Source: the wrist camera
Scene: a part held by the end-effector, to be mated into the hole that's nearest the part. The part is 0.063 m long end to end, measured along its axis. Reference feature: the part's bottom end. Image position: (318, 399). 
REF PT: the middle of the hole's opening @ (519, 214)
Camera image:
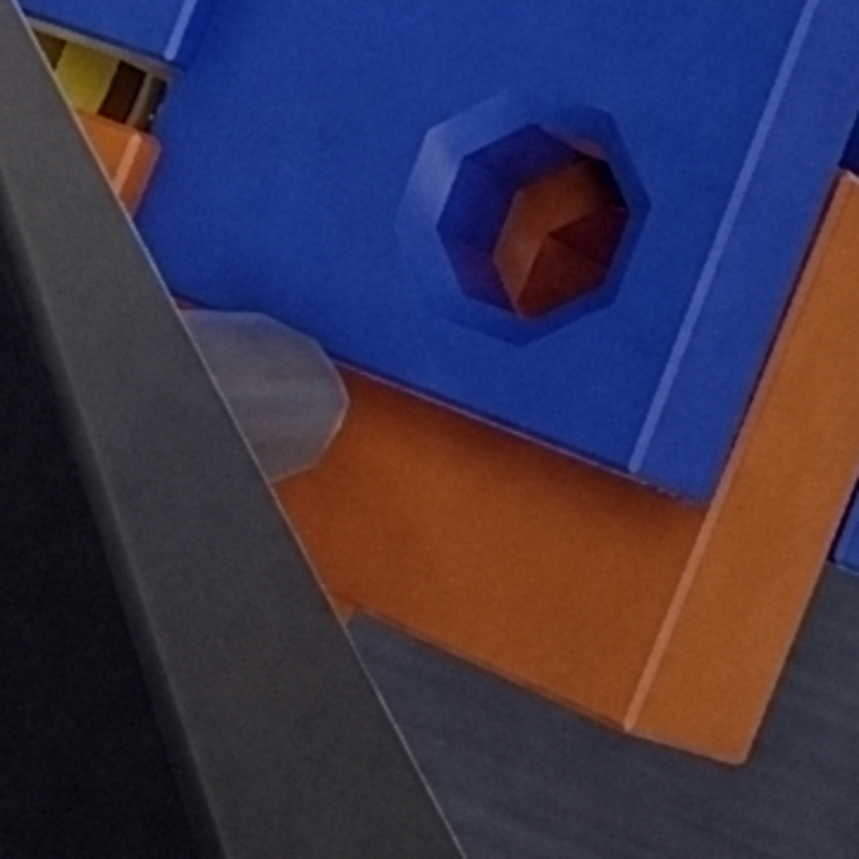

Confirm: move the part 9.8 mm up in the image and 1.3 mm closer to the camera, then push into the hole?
No. Tilt the part's tail end 10° up in the image and 4° farther from the camera, pivoting on its leading end. Then make that move, and guide it straight in.
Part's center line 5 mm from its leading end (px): (258, 400)
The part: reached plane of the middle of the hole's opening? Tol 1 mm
No
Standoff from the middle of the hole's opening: 6.1 mm
